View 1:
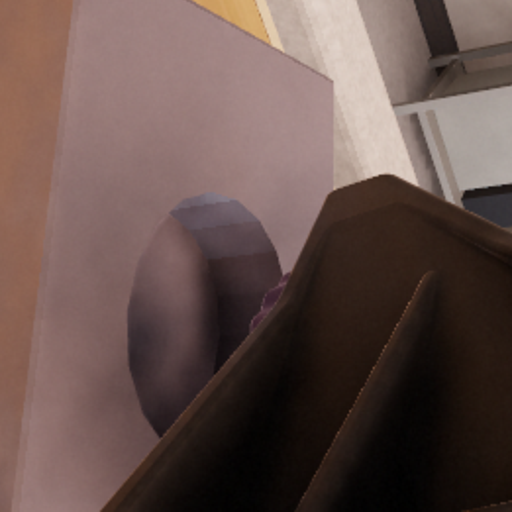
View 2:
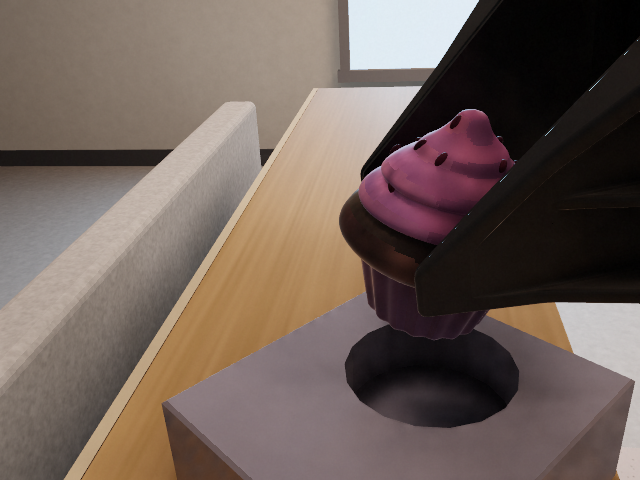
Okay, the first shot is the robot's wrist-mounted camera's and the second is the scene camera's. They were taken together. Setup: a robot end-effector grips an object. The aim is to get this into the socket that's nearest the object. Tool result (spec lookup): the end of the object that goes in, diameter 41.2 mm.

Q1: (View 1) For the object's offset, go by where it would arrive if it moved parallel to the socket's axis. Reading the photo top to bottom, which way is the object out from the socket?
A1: Toward the bottom
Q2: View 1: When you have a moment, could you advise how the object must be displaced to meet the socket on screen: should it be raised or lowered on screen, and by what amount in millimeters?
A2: Raised, 7.3 mm
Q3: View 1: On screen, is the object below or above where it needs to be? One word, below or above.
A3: below
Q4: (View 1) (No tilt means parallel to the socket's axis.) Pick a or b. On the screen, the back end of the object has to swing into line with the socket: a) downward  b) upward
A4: b
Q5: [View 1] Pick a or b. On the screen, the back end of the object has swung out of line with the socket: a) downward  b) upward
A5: a
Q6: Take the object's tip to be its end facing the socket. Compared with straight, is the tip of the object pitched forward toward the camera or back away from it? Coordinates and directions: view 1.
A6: The tip is pitched back away from the camera.
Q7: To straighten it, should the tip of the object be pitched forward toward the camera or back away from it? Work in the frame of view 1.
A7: The tip should be pitched forward toward the camera.
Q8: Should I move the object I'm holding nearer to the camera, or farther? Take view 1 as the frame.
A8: I should move it nearer.
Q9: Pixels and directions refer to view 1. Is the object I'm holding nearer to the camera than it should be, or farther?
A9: It's farther than it should be.
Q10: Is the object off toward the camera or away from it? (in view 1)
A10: away
